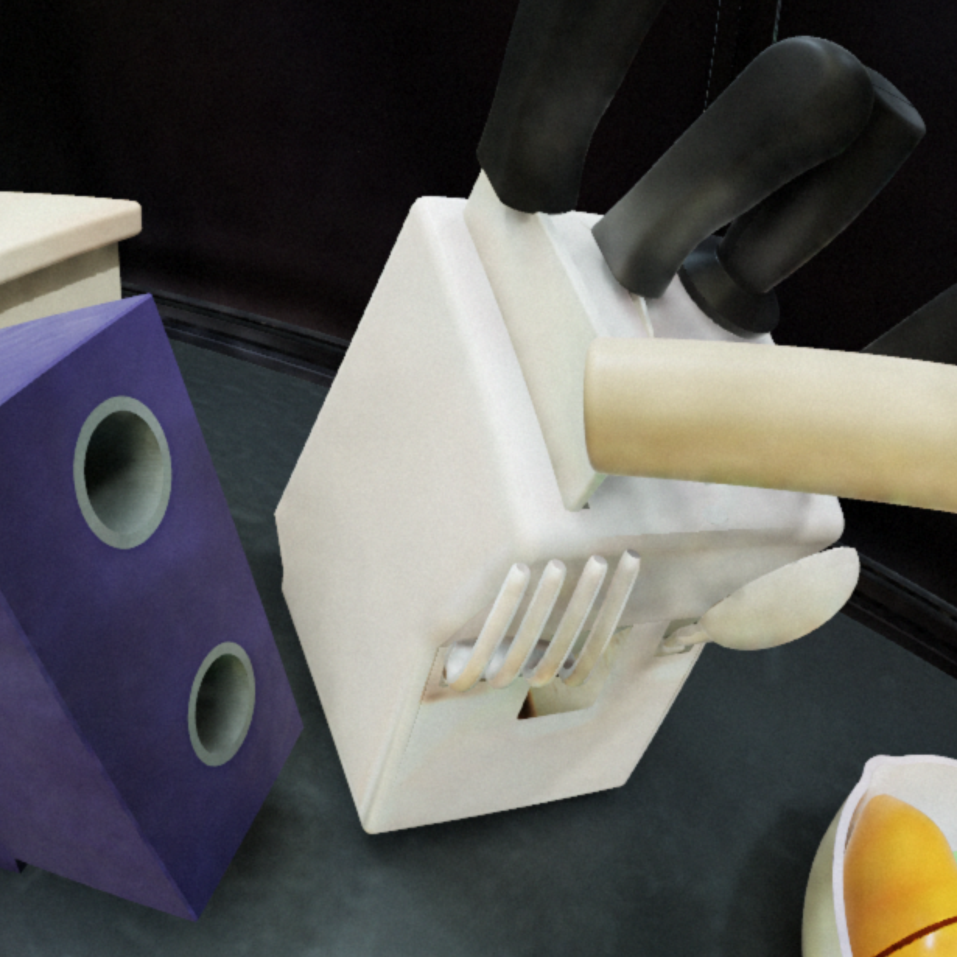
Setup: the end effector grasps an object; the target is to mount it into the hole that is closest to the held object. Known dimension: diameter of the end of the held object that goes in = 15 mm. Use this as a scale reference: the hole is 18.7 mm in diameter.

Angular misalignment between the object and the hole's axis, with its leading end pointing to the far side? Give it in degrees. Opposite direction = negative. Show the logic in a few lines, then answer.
Leading end at [590, 405]
30 mm back along its center line: [861, 425]
If it were straight, that would be at [860, 417]
The difference has a component of 1.7 px to the near side
At about 2.17 px/mm, that's 1.7 / 2.17 = 0.8 mm
Its back end leans asin(0.8 / 30) = 2° that way, so its leading end points to the far side
So: 2
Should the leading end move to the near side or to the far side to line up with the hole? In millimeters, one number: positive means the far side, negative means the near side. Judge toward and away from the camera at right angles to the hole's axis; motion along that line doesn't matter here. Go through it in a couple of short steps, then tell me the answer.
Leading end at [590, 405], hole at [126, 472]
Gap along the axis ≈ 66.2 mm
Pushed straight in, it lands at [103, 428]
Its miss has a component of 19.8 px to the near side
Scale that way ≈ 4.37 px/mm
Offset = 19.8 / 4.37 = 4.5 mm
So: 4.5
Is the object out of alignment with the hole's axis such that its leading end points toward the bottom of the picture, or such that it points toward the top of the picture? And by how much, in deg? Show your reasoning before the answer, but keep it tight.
Leading end at [590, 405]
30 mm back along its center line: [861, 425]
If it were straight, that would be at [860, 417]
The difference has a component of 7.8 px toward the bottom of the picture
At about 9.88 px/mm, that's 7.8 / 9.88 = 0.8 mm
Its back end leans asin(0.8 / 30) = 2° that way, so its leading end points toward the top of the picture
So: Up, 2°
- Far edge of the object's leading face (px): [597, 407]
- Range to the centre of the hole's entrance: 11.8 cm
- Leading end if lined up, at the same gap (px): [595, 465]
